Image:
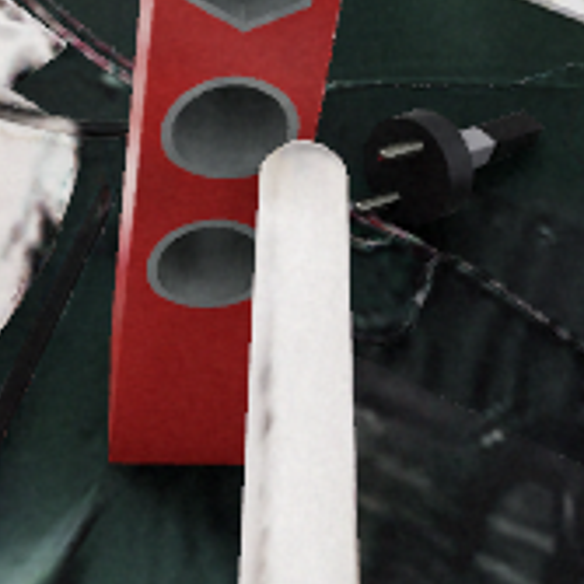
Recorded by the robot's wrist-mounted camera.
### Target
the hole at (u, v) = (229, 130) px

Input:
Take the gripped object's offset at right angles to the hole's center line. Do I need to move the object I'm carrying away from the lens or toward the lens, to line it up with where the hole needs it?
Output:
I need to move it toward the lens.
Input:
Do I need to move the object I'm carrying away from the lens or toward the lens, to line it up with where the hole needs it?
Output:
I need to move it toward the lens.
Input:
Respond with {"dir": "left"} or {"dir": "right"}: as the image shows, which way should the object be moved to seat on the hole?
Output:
{"dir": "left"}
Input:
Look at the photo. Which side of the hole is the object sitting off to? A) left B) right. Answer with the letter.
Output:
B
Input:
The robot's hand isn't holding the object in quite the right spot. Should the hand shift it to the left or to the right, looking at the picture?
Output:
It should shift it to the left.
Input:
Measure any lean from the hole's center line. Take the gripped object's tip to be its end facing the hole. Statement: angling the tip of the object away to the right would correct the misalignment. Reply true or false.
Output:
false
